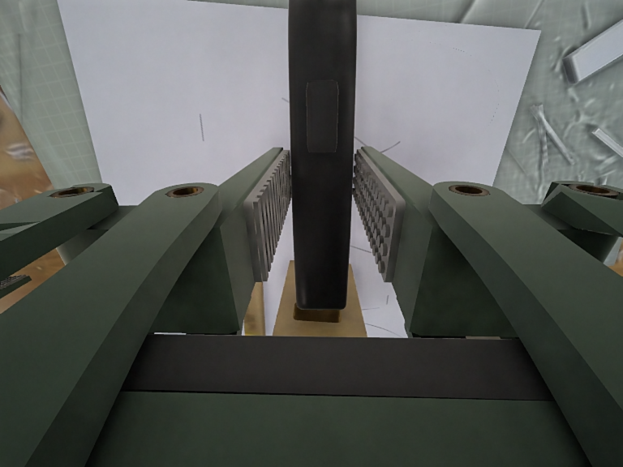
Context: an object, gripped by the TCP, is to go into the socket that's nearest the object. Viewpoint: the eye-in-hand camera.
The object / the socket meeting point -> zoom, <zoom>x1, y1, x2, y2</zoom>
<zoom>200, 100, 450, 350</zoom>
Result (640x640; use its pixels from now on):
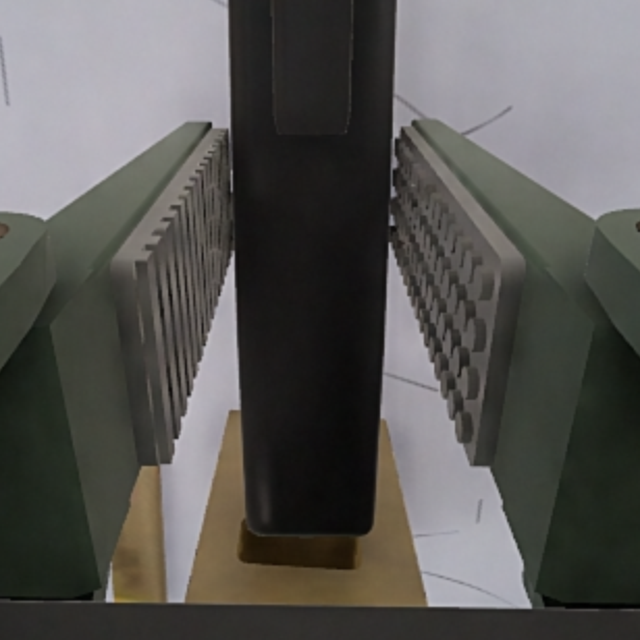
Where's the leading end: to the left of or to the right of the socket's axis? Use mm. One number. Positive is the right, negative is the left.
1.9
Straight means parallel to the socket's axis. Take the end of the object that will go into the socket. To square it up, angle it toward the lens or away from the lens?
Toward the lens
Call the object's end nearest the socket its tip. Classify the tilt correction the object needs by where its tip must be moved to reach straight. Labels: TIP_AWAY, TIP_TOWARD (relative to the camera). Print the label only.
TIP_TOWARD
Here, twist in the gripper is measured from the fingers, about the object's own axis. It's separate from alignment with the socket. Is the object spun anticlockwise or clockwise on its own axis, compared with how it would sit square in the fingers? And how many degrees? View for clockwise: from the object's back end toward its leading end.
0°
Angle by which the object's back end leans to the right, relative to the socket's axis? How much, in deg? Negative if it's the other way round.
-4
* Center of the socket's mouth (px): (299, 541)
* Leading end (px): (309, 514)
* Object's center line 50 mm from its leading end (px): (310, 321)
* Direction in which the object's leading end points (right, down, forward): [0.02, 0.89, 0.45]
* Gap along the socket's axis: 9.5 mm
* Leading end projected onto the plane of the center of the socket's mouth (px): (307, 546)
